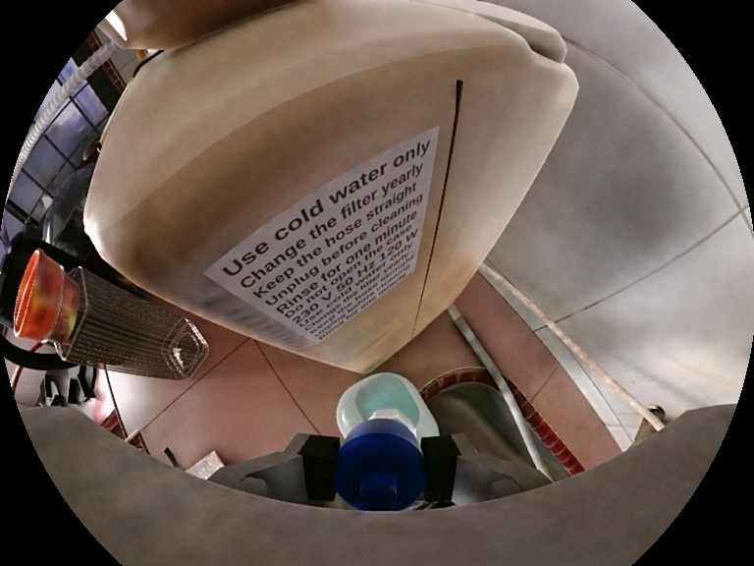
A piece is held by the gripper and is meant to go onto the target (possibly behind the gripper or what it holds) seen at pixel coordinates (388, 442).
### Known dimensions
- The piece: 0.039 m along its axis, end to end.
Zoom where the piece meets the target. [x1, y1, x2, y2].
[290, 360, 450, 520]
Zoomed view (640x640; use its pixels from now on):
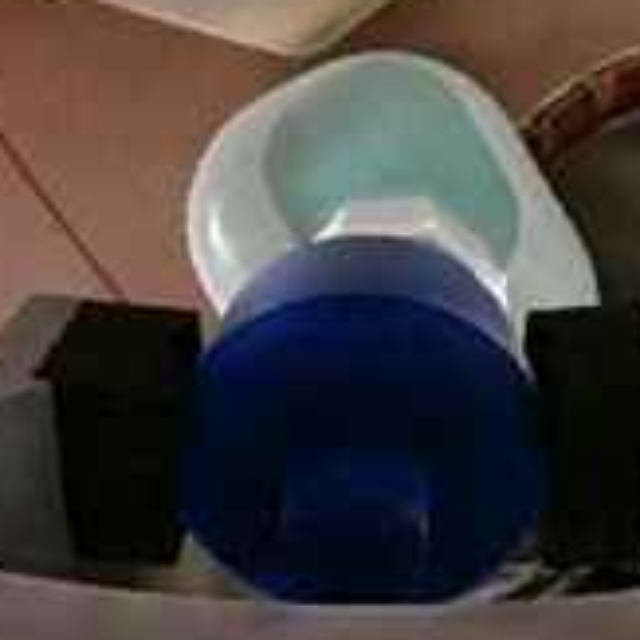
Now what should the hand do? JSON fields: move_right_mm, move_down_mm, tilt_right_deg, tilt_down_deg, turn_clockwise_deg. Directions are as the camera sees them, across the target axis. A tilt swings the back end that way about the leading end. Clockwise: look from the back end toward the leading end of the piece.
{"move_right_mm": 2.7, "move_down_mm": -3.7, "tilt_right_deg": 0, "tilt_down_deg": -3, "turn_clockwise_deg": 0}
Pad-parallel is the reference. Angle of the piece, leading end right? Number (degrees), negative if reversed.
1
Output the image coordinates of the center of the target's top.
[394, 329]
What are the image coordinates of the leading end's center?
[365, 372]
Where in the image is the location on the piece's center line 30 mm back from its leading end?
[355, 507]
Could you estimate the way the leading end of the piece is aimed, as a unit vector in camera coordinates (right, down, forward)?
[0.04, 0.30, 0.95]
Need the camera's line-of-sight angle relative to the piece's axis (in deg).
19 degrees
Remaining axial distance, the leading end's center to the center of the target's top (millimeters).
Hard to tell from nearly end-on: probably 0 to 10 mm. A look from the side would settle it.
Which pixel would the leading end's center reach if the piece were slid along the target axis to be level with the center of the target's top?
[366, 363]
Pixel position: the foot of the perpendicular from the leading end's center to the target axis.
[394, 337]
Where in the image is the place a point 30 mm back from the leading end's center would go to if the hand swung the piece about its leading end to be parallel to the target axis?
[355, 485]
